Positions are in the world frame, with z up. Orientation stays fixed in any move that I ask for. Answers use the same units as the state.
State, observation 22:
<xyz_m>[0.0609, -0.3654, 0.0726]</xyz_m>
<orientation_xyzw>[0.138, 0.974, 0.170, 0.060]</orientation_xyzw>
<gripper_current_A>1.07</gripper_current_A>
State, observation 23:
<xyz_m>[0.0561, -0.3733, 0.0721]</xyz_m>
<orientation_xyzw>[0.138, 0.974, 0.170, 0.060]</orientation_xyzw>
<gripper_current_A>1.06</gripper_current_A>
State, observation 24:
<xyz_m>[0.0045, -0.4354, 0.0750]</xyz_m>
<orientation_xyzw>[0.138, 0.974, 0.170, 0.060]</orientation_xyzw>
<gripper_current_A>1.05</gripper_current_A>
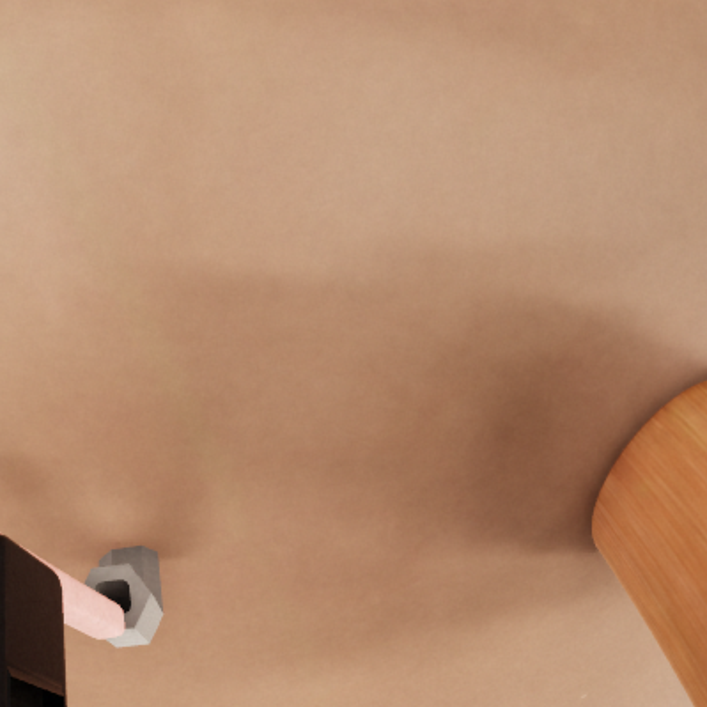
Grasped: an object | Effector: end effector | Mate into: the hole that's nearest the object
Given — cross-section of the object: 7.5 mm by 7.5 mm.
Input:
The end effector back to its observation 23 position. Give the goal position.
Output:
[0.0561, -0.3733, 0.0721]
